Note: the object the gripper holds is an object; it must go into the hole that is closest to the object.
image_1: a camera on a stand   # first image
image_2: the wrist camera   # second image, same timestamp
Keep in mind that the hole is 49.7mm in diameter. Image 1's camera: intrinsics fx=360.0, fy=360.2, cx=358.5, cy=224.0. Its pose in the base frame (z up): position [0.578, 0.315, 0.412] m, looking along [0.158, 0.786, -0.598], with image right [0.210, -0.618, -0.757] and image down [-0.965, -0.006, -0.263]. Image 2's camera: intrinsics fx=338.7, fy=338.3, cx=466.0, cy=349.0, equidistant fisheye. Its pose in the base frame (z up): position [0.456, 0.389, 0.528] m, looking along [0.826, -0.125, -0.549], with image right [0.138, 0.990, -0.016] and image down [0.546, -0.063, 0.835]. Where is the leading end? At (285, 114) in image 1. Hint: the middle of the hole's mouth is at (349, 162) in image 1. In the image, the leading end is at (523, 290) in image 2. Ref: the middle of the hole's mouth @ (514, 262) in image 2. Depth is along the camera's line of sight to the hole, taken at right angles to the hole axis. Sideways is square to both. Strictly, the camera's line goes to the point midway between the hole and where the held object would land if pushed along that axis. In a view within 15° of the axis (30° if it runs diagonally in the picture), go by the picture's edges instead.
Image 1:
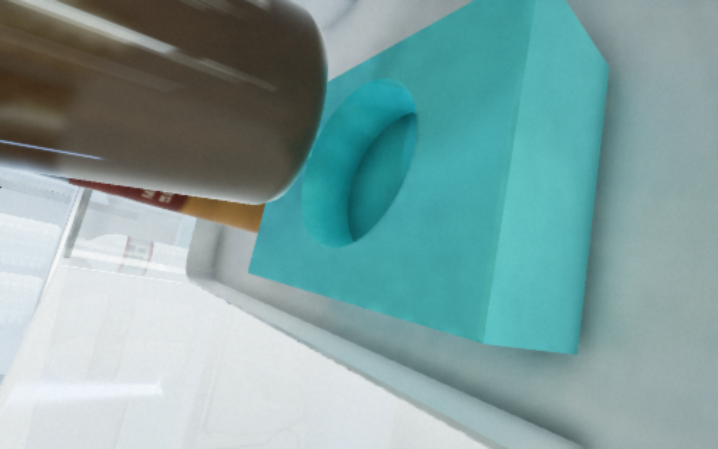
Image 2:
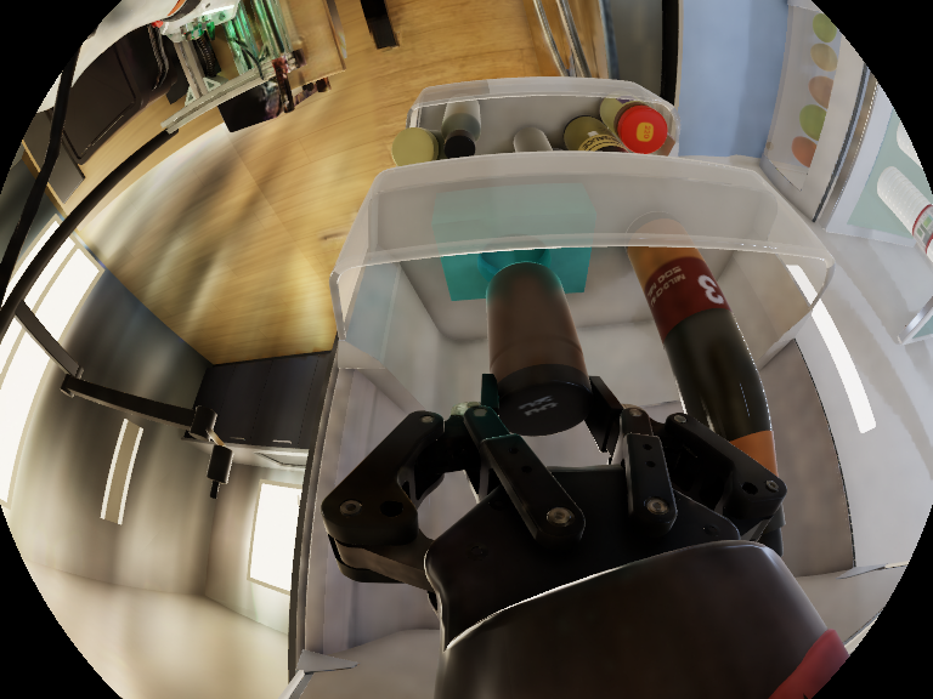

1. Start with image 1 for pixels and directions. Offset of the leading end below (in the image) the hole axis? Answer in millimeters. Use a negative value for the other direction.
-4

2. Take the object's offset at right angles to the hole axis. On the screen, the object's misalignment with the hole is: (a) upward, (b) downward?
(a) upward

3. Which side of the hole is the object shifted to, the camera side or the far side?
The far side, 6 mm.

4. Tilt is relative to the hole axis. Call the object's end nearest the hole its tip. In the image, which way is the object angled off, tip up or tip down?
Tip up
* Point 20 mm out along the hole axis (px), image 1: (287, 132)
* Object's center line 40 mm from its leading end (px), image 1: (97, 54)
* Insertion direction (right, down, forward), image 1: [0.76, 0.26, 0.60]
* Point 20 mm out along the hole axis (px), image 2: (516, 284)
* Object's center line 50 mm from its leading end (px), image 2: (533, 347)
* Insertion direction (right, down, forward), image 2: [0.02, -0.84, 0.55]
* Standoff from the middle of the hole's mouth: 20 mm
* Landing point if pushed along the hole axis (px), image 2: (520, 269)
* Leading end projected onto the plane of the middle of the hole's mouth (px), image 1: (345, 144)

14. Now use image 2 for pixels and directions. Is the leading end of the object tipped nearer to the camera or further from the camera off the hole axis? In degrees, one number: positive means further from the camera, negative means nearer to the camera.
9

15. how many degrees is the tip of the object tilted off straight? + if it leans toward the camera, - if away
-9°
